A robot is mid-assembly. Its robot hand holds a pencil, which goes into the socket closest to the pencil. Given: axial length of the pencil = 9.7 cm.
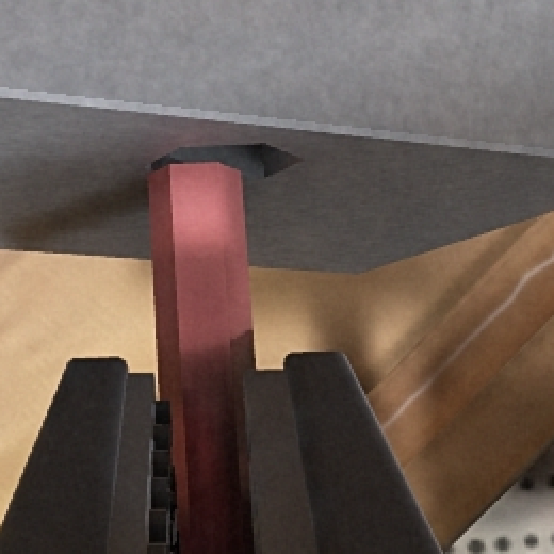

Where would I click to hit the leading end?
[194, 173]
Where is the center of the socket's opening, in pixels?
[224, 163]
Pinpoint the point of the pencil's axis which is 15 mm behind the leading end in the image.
[206, 365]
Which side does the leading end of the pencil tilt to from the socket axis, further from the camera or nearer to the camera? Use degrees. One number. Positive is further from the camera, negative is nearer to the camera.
-1.0
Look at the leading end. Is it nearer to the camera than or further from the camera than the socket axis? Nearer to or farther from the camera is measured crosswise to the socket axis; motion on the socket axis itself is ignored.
Further
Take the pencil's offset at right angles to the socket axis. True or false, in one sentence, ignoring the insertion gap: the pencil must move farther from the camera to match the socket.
False, it must not move farther from the camera.
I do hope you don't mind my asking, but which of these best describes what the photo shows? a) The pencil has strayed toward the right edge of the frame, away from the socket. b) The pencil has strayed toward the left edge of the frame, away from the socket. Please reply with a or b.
b
